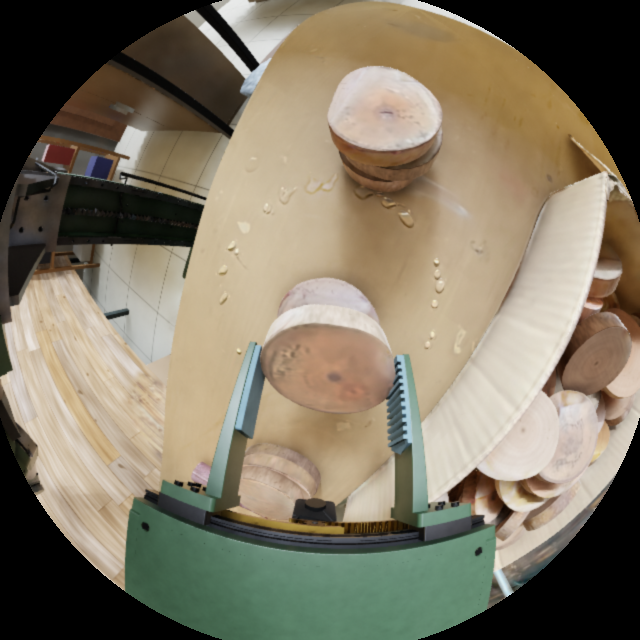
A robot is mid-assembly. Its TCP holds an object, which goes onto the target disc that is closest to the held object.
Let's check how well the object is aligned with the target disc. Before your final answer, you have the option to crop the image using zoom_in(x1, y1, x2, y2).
zoom_in(200, 230, 430, 460)
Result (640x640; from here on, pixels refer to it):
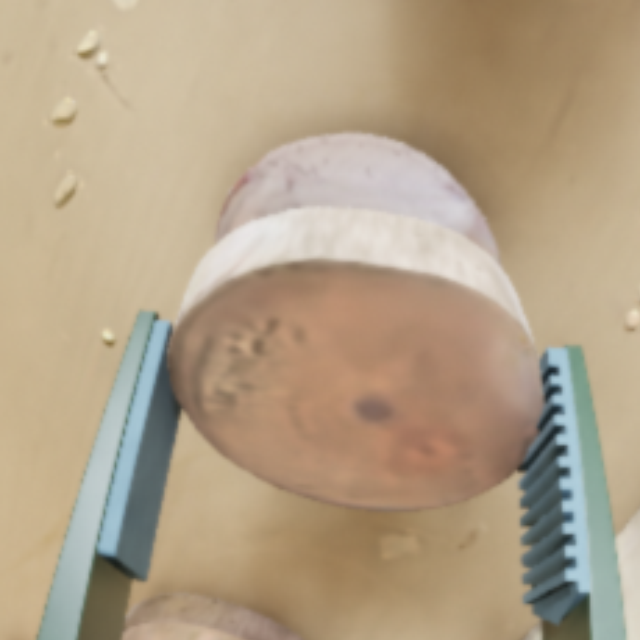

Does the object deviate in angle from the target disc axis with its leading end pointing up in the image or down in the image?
up

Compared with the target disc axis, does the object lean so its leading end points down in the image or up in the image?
up

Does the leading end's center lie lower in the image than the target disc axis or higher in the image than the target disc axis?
lower

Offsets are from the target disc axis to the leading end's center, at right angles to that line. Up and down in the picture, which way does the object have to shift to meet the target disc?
Up

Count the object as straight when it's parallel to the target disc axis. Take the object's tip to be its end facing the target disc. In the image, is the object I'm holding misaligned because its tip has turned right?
No

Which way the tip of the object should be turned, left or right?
It should be turned to the right.

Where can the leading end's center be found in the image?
[356, 349]

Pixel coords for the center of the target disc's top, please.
[350, 278]

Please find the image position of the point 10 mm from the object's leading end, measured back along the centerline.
[353, 381]

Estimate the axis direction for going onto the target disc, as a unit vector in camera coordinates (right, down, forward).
[0.23, -0.20, 0.95]

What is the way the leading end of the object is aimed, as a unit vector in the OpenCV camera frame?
[0.09, -0.49, 0.87]

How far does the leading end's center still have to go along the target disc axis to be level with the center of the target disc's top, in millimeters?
21 mm

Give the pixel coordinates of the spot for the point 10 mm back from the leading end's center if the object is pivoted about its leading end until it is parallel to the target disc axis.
[346, 367]

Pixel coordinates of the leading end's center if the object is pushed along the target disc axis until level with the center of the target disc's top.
[374, 318]

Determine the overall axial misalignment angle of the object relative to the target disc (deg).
19.1
